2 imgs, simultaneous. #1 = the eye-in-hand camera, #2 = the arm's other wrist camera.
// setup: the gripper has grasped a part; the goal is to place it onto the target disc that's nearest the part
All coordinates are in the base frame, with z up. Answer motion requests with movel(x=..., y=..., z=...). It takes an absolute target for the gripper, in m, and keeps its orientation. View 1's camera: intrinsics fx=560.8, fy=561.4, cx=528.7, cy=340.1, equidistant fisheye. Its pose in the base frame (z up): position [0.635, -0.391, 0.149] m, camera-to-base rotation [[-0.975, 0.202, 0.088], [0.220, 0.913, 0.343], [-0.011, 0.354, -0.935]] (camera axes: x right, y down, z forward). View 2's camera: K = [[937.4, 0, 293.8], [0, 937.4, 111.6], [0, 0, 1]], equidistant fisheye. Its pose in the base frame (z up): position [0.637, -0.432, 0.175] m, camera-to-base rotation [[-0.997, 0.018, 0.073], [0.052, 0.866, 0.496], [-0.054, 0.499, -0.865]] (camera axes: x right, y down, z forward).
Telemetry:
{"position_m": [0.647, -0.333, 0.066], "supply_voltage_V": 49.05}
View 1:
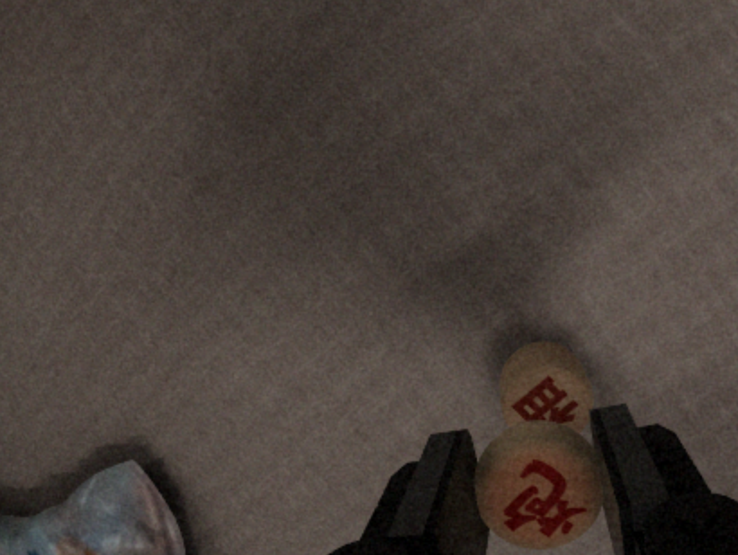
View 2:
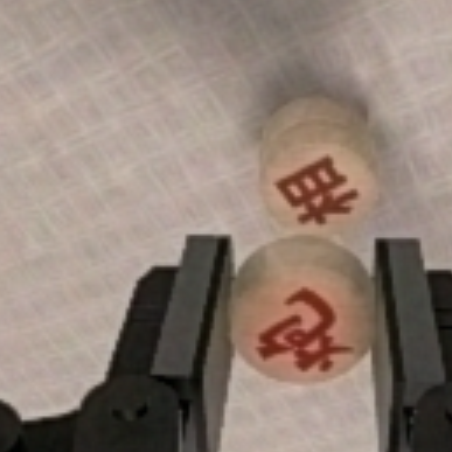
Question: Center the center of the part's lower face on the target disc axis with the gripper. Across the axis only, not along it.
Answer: movel(x=0.646, y=-0.328, z=0.066)

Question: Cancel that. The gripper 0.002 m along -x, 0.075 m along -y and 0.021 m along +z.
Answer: movel(x=0.645, y=-0.408, z=0.087)
